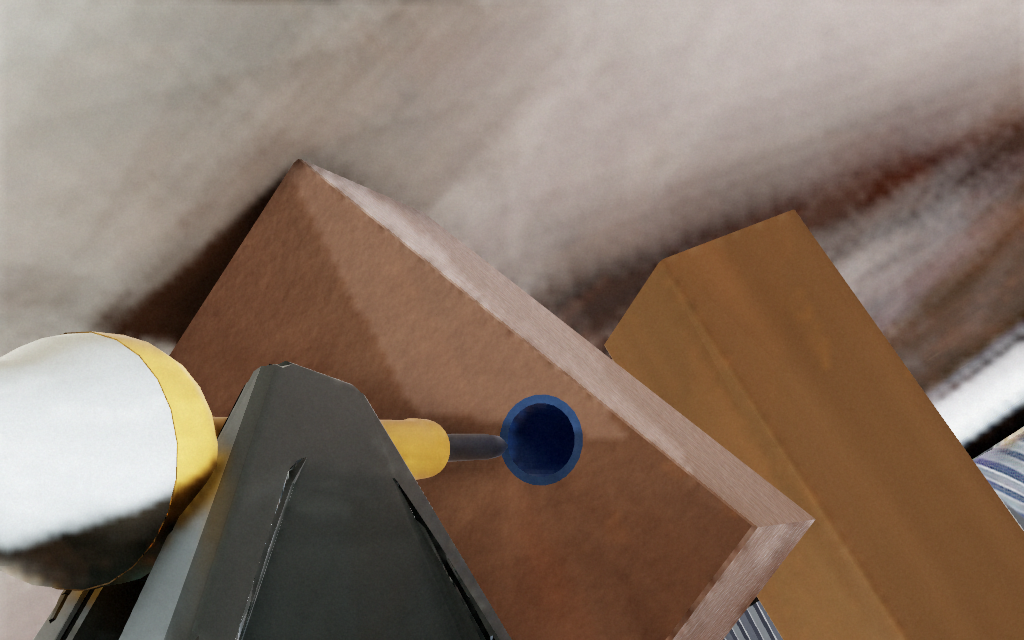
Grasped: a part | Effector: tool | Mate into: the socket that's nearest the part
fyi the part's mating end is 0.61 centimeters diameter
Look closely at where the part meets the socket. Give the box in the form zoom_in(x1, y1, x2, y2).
zoom_in(360, 300, 650, 590)
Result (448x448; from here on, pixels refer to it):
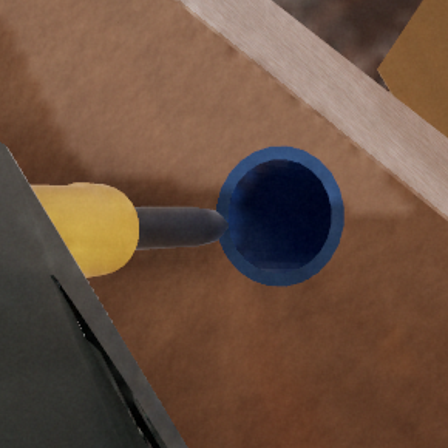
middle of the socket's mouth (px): [278, 215]
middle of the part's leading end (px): [224, 225]
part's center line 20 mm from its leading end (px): [105, 229]
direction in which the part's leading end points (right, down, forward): [0.39, 0.09, 0.92]
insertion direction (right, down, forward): [0.42, 0.13, 0.90]
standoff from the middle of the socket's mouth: 4.7 mm
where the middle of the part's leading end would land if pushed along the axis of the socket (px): [249, 227]
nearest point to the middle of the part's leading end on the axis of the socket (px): [254, 213]
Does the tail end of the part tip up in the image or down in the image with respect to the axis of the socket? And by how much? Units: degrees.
down, 2 degrees
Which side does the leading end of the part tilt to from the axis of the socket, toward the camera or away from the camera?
away
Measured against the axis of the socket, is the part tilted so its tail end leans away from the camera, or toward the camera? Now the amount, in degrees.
toward, 2 degrees
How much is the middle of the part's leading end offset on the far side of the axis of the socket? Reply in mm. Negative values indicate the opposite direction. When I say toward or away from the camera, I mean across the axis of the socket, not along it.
2.5
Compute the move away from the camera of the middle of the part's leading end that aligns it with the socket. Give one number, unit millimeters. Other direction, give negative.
-2.5
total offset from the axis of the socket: 2.7 mm
